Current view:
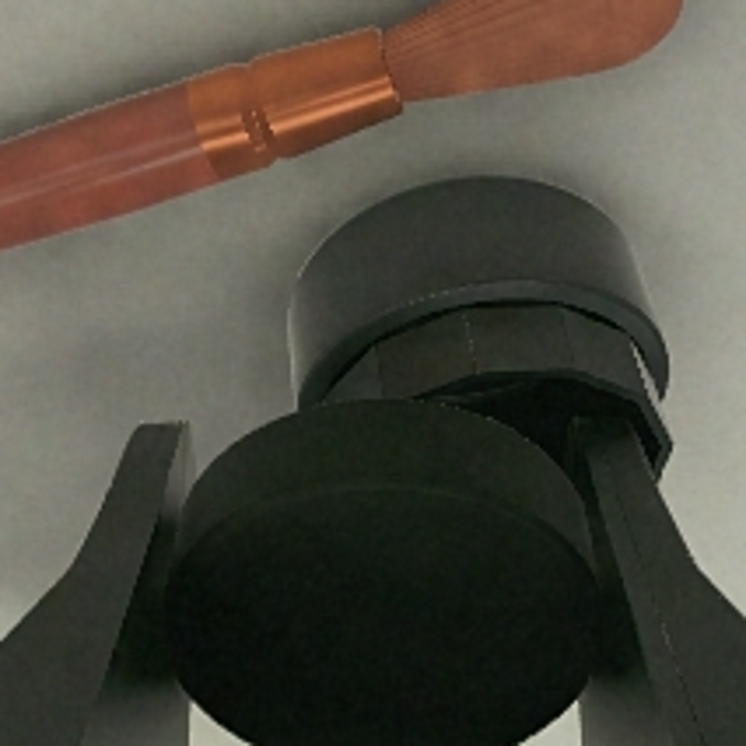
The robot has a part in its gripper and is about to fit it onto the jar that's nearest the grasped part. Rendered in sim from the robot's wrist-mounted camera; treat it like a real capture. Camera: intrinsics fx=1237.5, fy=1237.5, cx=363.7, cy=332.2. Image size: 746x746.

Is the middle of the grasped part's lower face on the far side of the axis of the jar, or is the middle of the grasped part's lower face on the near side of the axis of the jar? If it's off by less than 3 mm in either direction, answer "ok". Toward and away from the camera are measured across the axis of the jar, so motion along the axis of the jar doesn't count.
ok
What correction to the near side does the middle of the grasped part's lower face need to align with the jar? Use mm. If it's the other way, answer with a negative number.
+0.4
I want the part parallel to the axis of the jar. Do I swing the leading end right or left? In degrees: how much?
Left, 4.5°
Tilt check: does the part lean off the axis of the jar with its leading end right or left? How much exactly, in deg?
Right, 4.5°
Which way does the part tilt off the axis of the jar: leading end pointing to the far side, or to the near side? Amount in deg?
Far side, 13.7°
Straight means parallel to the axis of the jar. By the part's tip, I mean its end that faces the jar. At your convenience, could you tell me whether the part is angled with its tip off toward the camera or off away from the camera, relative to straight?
Away
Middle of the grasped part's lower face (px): (382, 556)
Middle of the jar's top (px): (498, 478)
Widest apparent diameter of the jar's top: 346 px
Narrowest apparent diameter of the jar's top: 193 px
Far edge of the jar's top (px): (507, 566)
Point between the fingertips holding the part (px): (382, 514)
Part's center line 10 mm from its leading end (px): (383, 623)
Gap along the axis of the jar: 7.6 mm
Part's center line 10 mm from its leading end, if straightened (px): (393, 635)
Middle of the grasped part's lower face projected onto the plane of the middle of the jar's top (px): (375, 500)
